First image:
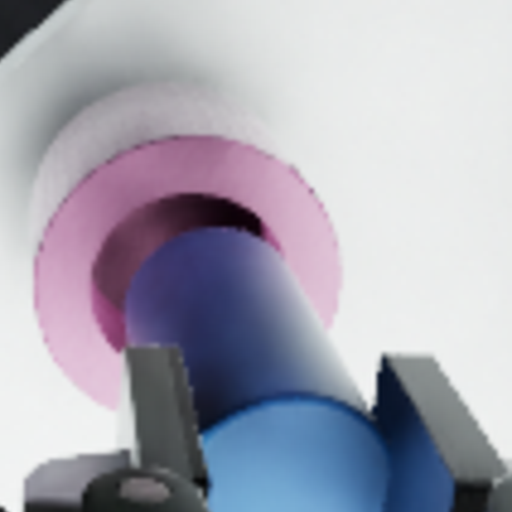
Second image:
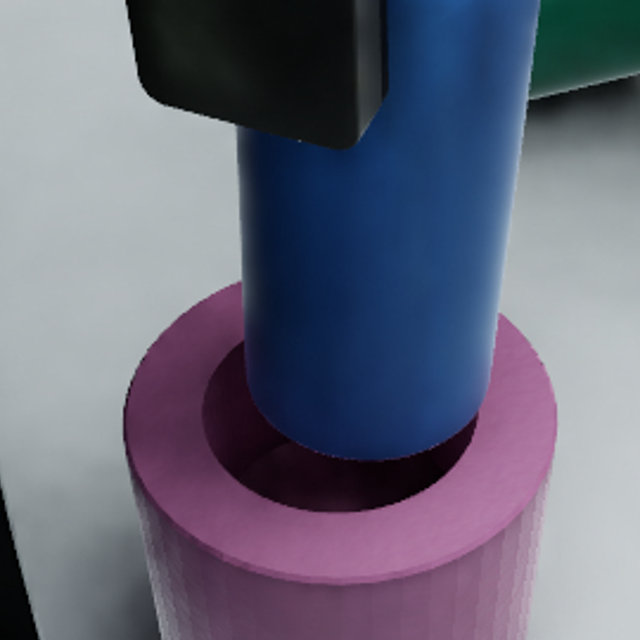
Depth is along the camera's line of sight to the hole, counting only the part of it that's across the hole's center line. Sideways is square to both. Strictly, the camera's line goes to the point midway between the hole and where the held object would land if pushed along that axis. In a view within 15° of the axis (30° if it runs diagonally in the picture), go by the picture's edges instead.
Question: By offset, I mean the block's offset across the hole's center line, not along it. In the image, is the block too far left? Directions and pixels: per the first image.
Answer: No
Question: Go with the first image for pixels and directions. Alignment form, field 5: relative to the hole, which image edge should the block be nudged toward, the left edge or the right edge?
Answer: Left edge
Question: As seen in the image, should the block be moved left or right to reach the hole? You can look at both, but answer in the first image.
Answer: Left
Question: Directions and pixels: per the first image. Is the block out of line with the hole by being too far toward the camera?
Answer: No
